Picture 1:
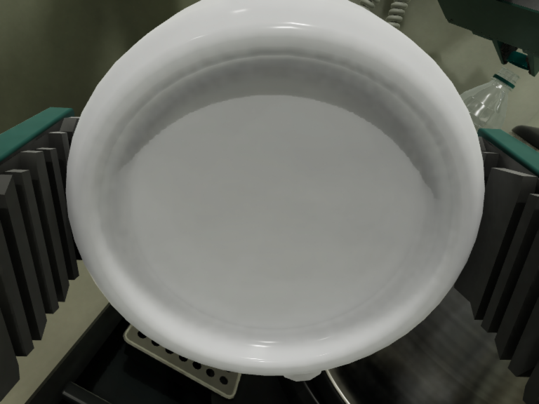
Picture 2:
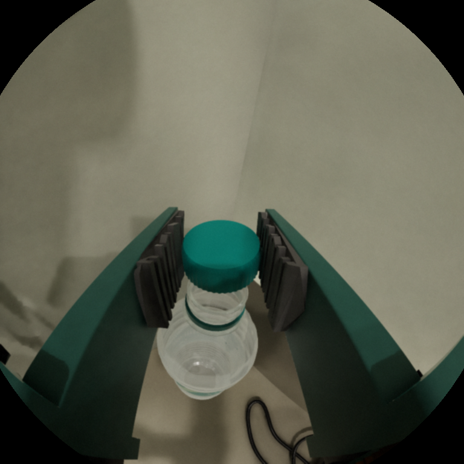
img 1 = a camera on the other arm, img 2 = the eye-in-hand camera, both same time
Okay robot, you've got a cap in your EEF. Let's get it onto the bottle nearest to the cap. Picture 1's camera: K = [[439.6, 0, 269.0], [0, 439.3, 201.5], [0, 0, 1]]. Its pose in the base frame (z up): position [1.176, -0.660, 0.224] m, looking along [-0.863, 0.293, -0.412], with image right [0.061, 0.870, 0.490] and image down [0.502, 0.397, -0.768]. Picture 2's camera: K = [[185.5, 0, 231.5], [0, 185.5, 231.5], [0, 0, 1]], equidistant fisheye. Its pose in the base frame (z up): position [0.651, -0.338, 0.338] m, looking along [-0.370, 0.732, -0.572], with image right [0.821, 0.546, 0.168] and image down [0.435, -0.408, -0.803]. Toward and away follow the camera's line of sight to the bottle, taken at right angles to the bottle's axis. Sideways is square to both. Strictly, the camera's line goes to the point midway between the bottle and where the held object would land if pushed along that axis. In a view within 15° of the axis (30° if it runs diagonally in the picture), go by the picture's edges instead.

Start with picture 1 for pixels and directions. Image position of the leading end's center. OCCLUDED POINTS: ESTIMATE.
(518, 65)
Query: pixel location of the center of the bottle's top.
(511, 72)
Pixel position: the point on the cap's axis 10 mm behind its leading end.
(523, 57)
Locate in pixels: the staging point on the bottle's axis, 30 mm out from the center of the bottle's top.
(528, 50)
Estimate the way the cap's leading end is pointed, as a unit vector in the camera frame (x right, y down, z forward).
[-0.41, 0.84, 0.35]
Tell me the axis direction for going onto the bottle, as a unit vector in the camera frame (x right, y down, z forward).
[-0.49, 0.77, 0.41]
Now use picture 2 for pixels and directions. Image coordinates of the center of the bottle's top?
(218, 287)
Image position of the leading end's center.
(221, 262)
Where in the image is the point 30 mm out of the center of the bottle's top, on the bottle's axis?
(228, 233)
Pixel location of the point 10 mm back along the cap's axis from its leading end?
(221, 244)
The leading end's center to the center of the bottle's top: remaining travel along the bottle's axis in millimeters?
11.1 mm
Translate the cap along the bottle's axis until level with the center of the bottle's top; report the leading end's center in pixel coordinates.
(218, 279)
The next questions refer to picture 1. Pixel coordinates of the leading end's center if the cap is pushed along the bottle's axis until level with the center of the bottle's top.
(512, 73)
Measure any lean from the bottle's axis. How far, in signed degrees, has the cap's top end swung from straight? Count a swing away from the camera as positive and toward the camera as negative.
+2°
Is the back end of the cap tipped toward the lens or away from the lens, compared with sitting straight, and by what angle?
Away from the lens, 2°
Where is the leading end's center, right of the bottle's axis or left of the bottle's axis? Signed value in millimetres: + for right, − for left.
1.5
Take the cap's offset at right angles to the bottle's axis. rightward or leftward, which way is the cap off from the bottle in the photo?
rightward
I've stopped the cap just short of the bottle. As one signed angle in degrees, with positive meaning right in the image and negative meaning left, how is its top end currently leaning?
-7°
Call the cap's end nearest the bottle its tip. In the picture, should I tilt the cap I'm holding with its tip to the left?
Yes
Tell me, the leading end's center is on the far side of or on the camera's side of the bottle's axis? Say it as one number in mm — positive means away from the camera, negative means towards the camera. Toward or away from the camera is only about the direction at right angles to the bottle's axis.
4.3
